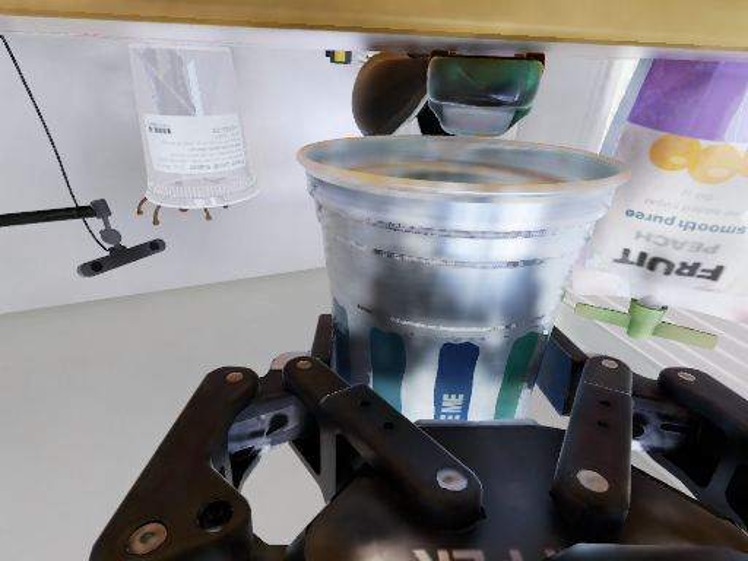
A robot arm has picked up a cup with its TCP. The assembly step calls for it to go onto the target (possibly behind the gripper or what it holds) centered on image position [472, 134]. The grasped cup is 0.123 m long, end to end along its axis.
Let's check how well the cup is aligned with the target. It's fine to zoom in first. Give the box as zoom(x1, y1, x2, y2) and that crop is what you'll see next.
zoom(260, 40, 710, 490)
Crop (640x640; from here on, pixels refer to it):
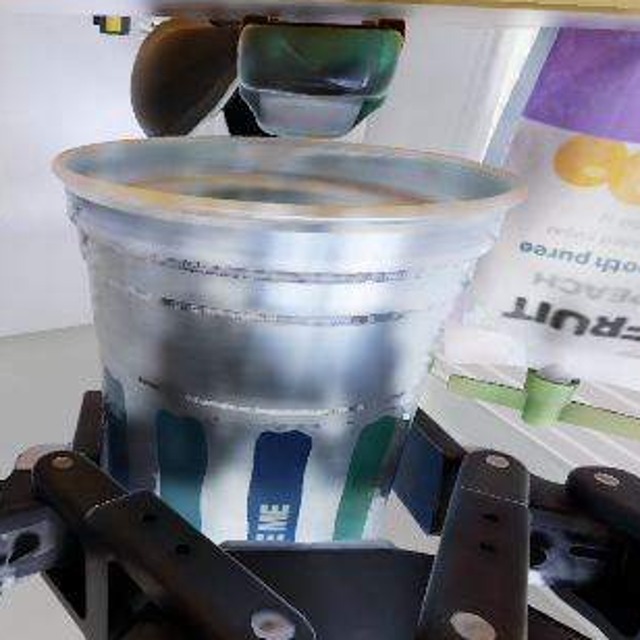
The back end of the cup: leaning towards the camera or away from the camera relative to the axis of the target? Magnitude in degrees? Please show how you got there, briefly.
Leading end at (275, 158)
50 mm back along its center line: (253, 363)
If it were straight, that would be at (250, 357)
The difference has a component of 5.9 px towards the camera
At about 1.95 px/mm, that's 5.9 / 1.95 = 3.0 mm
Its back end leans asin(3.0 / 50) = 3° that way, so its leading end points away from the camera
=> 3 degrees towards
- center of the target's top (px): (302, 135)
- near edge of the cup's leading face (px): (263, 204)
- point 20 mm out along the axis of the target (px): (289, 228)
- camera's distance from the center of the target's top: 13.2 cm
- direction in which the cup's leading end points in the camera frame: [0.03, -0.90, -0.43]
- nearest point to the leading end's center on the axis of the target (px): (298, 162)
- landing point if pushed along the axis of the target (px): (278, 132)
